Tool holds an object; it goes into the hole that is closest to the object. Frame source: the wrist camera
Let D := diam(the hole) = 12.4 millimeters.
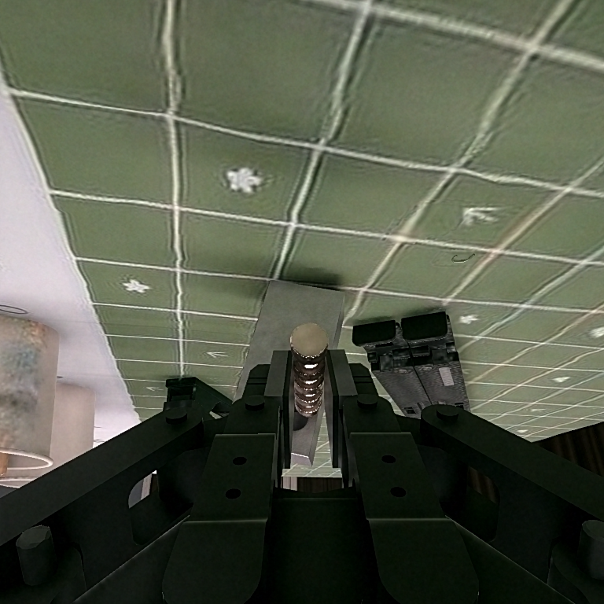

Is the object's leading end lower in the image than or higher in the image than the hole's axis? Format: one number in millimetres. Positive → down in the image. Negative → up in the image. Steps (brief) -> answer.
Leading end at (308, 408), hole at (294, 417)
Gap along the axis ≈ 1.0 mm
Pushed straight in, it lands at (308, 409)
Its miss has a component of 7.2 px up in the image
Scale that way ≈ 2.2 px/mm
Offset = 7.2 / 2.2 = 3.3 mm
Answer: -3.3

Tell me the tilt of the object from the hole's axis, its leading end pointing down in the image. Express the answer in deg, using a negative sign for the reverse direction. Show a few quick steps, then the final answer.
Leading end at (308, 408)
50 mm back along its center line: (308, 371)
If it were straight, that would be at (300, 373)
The difference has a component of 1.6 px up in the image
At about 2.69 px/mm, that's 1.6 / 2.69 = 0.6 mm
Its rear end leans asin(0.6 / 50) = 1° that way, so its leading end points down in the image
Answer: 1
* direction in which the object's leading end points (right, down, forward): [0.01, 0.47, 0.88]
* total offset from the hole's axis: 7.0 mm
